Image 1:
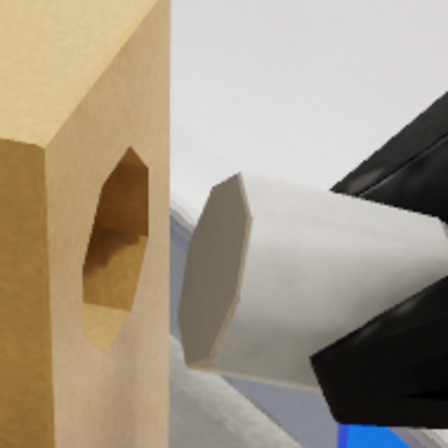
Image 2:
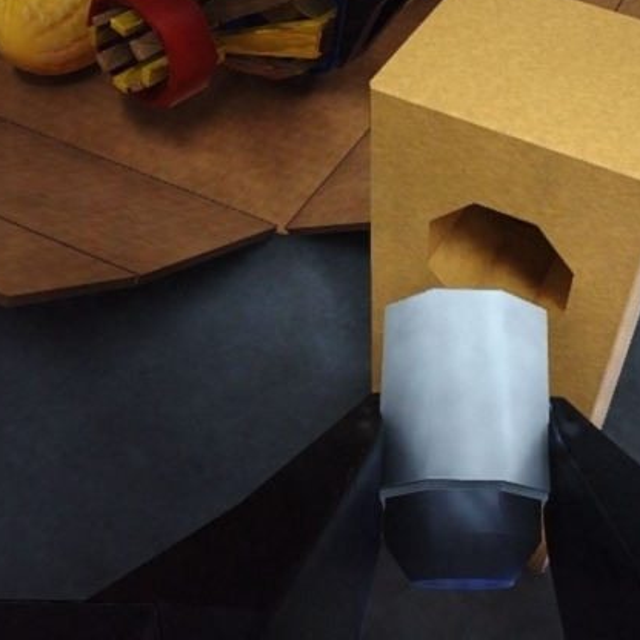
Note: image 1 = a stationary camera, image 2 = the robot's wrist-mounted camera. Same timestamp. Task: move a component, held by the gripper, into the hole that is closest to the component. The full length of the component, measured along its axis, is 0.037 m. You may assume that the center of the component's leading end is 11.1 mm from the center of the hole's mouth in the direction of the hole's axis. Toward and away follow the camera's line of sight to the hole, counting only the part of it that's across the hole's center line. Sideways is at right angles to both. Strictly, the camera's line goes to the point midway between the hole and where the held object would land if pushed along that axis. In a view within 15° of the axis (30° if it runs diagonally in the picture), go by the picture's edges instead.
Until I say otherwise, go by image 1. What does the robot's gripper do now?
Swing the component's rear end 29.9° towards the camera, pivoting on its leading end. Then guide it straight in.
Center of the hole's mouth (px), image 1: [117, 251]
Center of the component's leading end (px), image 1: [210, 269]
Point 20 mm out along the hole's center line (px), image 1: [285, 283]
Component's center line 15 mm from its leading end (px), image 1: [330, 295]
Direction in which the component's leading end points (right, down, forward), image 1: [-0.86, -0.18, -0.48]
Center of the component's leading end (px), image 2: [465, 317]
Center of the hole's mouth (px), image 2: [497, 269]
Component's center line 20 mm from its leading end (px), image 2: [463, 454]
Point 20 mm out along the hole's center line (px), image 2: [441, 363]
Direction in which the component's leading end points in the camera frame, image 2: [0.01, -0.92, 0.38]
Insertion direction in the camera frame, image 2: [0.40, -0.68, 0.62]
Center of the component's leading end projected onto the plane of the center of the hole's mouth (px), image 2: [495, 267]
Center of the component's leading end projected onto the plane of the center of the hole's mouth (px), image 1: [116, 251]
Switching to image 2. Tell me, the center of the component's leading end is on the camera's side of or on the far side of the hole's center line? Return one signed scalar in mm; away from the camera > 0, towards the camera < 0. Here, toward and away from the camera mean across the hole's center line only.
0
